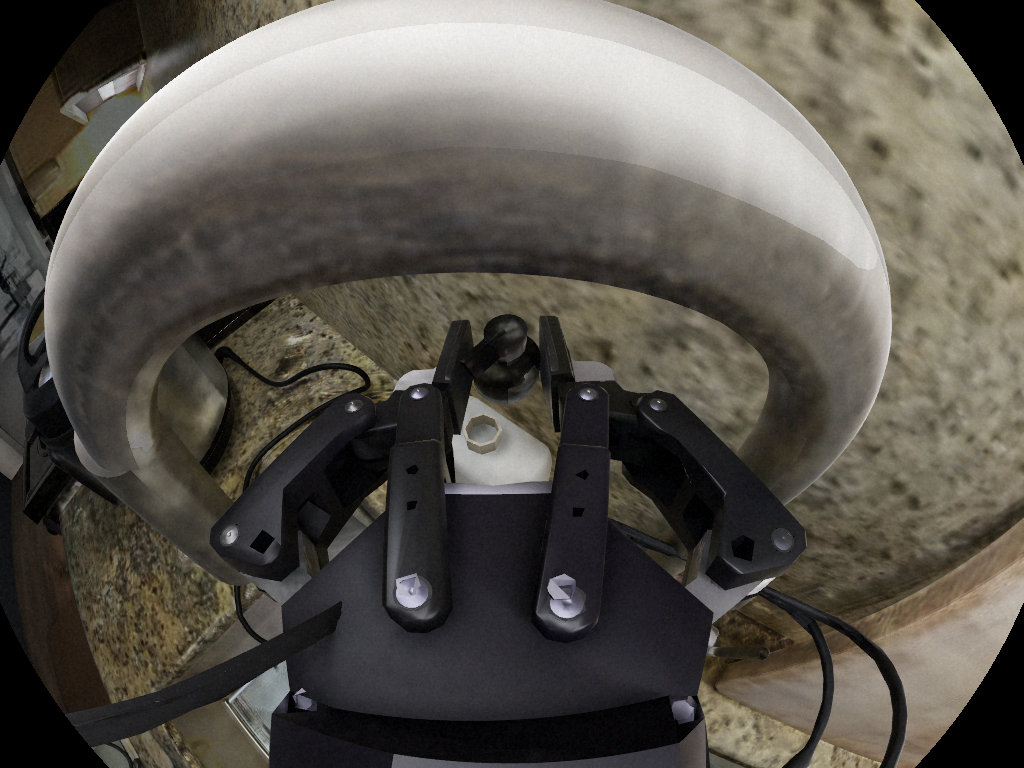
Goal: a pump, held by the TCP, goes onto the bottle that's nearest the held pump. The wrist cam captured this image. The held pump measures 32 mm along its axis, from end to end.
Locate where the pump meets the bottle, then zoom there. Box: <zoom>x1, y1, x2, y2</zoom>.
<zoom>380, 230, 640, 490</zoom>
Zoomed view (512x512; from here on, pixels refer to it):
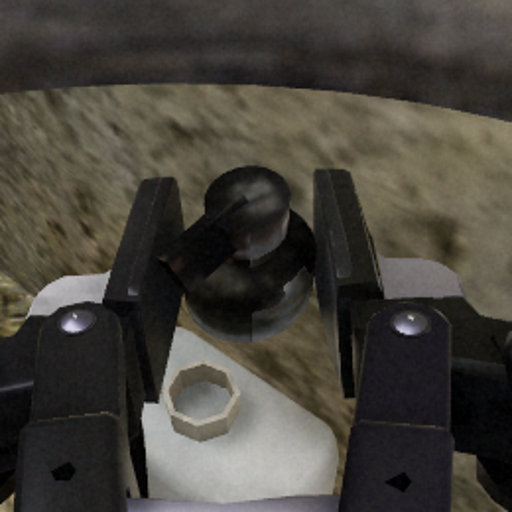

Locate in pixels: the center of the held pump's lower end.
(248, 287)

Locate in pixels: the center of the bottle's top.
(200, 391)

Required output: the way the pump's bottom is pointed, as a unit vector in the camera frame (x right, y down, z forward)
[0.00, 0.46, 0.89]

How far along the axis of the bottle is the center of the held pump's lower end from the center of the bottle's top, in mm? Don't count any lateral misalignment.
49.8 mm

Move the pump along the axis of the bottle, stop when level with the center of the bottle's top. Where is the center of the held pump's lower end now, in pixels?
(253, 412)

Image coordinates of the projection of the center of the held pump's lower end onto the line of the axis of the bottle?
(182, 264)

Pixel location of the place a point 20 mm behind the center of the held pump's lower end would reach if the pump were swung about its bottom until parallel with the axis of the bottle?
(246, 216)

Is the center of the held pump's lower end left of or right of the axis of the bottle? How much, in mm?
right, 12.7 mm

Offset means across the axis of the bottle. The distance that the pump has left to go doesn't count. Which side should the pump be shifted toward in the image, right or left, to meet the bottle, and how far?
Left, 12.7 mm

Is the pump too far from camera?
No

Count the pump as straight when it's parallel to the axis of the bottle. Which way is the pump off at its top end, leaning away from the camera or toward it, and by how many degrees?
Toward the camera, 10°

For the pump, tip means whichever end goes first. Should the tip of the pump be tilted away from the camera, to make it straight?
No

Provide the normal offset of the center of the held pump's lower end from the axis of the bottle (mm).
14.7 mm
